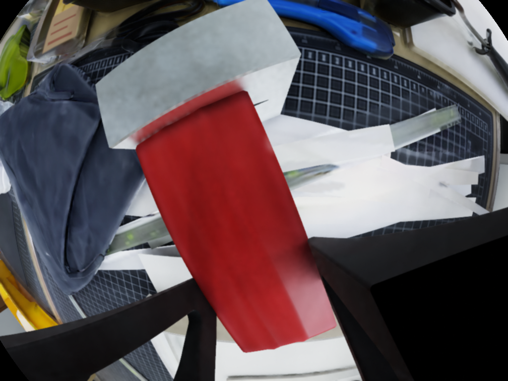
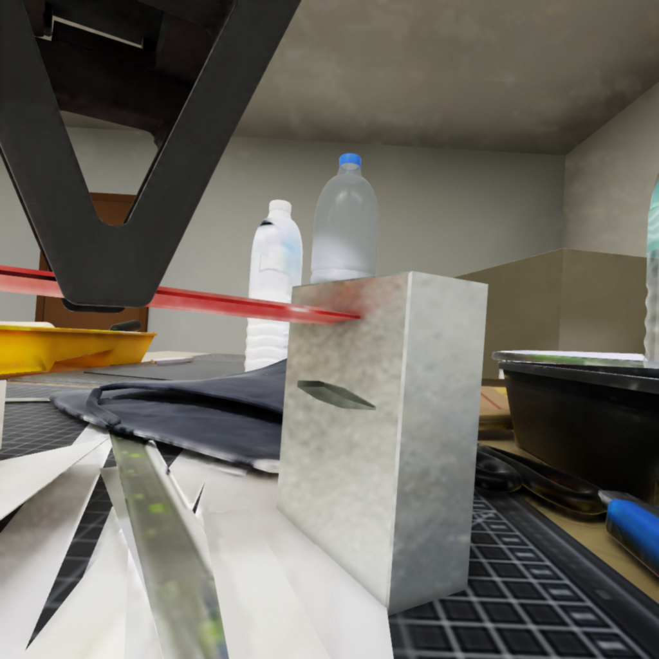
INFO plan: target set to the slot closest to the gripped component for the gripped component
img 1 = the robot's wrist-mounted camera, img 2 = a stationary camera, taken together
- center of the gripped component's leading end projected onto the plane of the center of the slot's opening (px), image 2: (323, 317)
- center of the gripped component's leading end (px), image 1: (185, 117)
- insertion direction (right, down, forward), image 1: [-0.38, -0.92, -0.12]
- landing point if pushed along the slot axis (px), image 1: (185, 117)
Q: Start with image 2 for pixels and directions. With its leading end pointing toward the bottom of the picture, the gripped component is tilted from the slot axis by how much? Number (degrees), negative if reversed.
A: 1
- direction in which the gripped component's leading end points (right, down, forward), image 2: [0.85, 0.09, 0.51]
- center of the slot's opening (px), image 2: (330, 394)
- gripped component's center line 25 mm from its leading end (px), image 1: (213, 187)
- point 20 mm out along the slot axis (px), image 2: (267, 394)
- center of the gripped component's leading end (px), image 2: (322, 317)
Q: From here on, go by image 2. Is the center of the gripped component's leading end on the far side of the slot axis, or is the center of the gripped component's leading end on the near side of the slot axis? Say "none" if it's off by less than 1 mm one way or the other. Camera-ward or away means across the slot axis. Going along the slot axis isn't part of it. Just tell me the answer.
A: far side
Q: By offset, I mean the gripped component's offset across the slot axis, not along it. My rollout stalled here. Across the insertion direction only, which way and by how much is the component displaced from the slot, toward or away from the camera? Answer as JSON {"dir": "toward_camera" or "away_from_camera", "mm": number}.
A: {"dir": "away_from_camera", "mm": 6.2}
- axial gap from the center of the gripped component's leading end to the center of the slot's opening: 0.3 mm
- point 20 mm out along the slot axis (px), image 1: (237, 162)
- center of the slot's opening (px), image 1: (220, 119)
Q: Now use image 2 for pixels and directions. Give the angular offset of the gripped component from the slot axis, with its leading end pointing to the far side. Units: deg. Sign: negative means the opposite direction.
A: 1
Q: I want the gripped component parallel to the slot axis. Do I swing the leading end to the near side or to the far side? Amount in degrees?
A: 1° to the near side
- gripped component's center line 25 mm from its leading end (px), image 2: (245, 308)
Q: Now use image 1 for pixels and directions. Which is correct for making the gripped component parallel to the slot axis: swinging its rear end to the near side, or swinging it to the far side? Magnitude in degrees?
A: 1° to the far side
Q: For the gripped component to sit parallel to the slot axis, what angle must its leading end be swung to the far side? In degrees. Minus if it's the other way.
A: -1
